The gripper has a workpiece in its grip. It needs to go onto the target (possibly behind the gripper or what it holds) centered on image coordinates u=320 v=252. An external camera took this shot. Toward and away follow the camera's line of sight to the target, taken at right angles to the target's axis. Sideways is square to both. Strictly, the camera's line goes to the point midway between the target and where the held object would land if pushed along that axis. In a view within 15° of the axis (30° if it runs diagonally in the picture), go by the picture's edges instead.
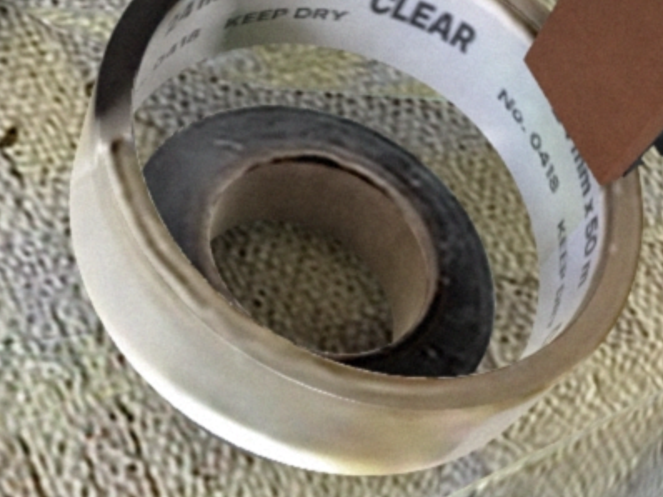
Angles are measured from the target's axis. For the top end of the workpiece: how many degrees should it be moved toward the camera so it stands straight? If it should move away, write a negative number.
-3°
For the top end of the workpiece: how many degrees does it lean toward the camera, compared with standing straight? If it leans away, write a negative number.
+3°
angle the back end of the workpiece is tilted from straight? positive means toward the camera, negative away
+3°
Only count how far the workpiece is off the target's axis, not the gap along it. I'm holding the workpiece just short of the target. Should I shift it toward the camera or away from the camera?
I should shift it toward the camera.
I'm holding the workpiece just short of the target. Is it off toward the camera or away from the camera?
It's off away from the camera.
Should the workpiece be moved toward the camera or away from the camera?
toward the camera
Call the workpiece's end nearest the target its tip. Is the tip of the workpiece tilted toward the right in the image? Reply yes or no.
no
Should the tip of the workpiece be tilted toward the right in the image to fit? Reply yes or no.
yes
